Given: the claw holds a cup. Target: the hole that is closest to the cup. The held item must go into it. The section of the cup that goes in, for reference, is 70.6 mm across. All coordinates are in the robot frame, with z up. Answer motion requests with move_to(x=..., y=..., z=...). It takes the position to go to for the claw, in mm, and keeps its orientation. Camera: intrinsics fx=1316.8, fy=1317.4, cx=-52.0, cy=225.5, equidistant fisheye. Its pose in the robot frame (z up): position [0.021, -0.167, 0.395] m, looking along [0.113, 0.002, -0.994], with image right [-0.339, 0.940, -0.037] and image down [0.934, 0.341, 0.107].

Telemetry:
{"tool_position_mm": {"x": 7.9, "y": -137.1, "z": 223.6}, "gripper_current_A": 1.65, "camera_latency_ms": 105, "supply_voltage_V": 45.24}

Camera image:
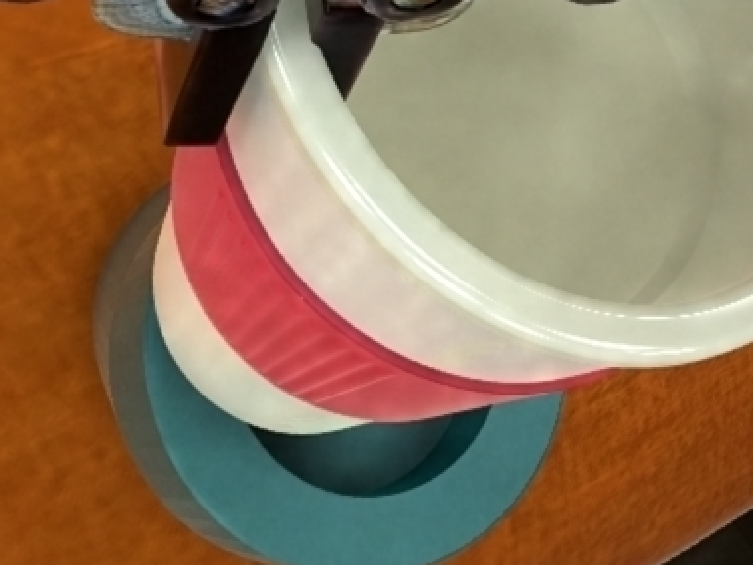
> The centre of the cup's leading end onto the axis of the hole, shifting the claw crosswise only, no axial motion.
move_to(x=13.5, y=-114.0, z=225.4)
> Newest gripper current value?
1.65 A
